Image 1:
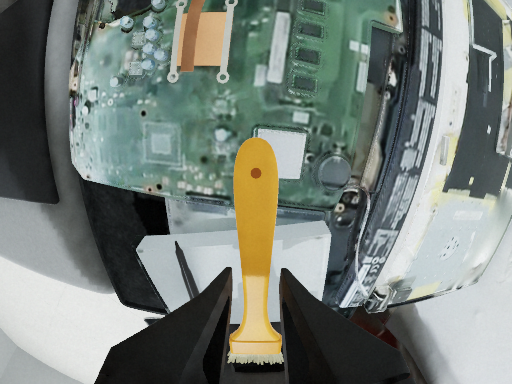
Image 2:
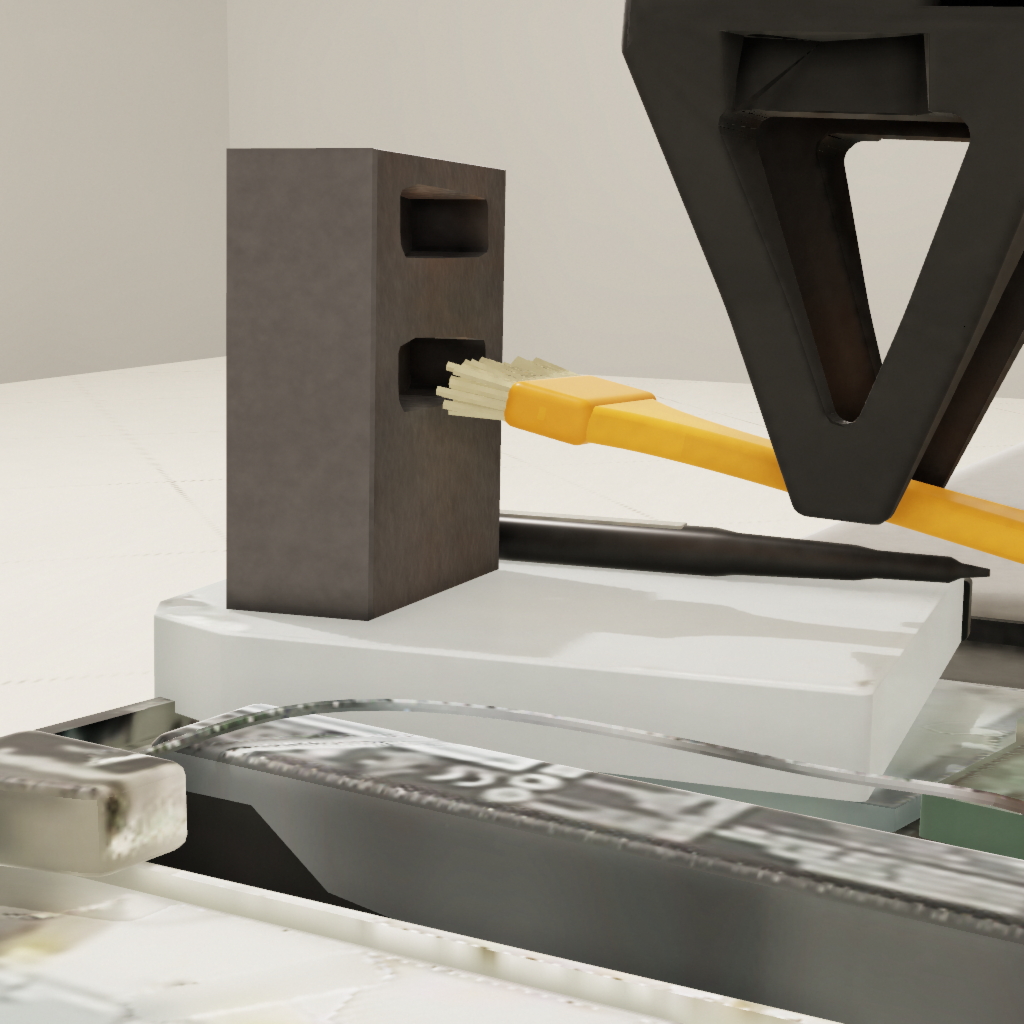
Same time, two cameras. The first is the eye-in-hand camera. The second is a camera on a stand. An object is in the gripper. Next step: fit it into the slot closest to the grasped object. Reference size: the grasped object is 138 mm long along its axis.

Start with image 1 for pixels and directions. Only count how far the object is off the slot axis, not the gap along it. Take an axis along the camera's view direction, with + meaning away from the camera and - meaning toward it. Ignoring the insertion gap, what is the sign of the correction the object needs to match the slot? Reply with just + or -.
-
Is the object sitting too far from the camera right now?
Yes
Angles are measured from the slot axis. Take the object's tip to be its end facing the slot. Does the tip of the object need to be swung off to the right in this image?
Yes.
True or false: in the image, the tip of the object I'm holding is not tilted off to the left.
False
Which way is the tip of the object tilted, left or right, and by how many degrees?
Left, 8 degrees
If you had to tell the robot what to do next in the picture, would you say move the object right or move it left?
I'd say move it right.
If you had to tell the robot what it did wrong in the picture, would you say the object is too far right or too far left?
I'd say it's too far left.
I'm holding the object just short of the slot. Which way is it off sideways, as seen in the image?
Left.
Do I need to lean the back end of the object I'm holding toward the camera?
Yes.
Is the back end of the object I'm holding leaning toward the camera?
No.
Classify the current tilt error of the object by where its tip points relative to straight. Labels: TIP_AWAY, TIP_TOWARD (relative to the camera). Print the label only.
TIP_TOWARD
